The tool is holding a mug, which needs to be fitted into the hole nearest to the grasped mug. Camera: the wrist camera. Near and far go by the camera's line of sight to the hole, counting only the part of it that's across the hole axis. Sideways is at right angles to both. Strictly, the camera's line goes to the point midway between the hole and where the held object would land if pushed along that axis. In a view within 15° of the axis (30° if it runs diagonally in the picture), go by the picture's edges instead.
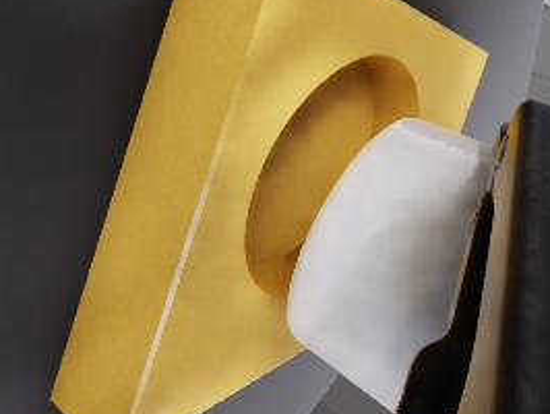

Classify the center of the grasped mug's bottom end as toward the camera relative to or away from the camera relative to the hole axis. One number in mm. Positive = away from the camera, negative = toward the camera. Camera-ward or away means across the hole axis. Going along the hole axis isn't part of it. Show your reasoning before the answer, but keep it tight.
Leading end at (362, 221), hole at (349, 176)
Gap along the axis ≈ 6.2 mm
Pushed straight in, it lands at (346, 212)
Its miss has a component of 14.8 px away from the camera
Scale that way ≈ 1.57 px/mm
Offset = 14.8 / 1.57 = 9.4 mm
Answer: 9.4
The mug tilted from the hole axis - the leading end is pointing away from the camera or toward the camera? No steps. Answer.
Toward
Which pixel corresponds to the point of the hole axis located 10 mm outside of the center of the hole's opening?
(377, 190)
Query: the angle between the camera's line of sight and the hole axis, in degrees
61°
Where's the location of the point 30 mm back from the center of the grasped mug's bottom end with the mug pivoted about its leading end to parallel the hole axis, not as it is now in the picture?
(450, 268)
